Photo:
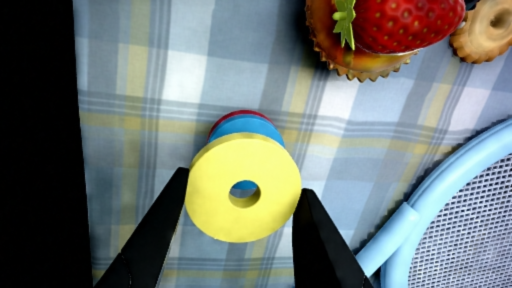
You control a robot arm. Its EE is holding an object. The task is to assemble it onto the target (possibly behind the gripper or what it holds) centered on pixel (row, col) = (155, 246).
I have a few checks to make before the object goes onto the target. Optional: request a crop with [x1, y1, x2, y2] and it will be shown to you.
[100, 0, 360, 260]
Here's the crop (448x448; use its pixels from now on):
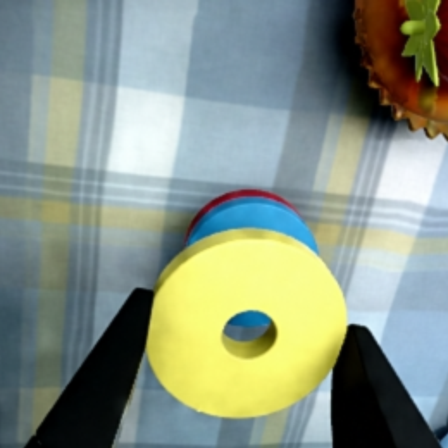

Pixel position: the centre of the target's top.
x=252, y=268

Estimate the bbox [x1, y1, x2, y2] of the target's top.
[183, 202, 319, 327]

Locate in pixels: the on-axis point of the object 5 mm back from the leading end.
x=247, y=329

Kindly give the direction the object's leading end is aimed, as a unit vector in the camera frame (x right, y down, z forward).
[-0.17, -0.35, 0.92]

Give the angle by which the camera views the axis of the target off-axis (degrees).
26

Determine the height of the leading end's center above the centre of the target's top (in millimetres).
44.0

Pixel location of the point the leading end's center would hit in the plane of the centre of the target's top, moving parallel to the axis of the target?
x=232, y=245

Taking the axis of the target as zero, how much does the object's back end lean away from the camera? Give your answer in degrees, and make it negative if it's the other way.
-2

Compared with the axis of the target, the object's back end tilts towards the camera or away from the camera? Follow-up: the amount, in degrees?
2° towards

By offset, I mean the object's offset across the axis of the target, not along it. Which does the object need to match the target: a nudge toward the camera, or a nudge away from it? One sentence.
It needs a nudge away from the camera.

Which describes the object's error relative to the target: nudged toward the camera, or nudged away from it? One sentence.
It's nudged toward the camera.

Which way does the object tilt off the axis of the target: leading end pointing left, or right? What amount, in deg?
2° left

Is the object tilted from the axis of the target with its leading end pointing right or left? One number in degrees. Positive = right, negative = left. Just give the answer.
-2

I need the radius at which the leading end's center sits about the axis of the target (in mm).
10.5
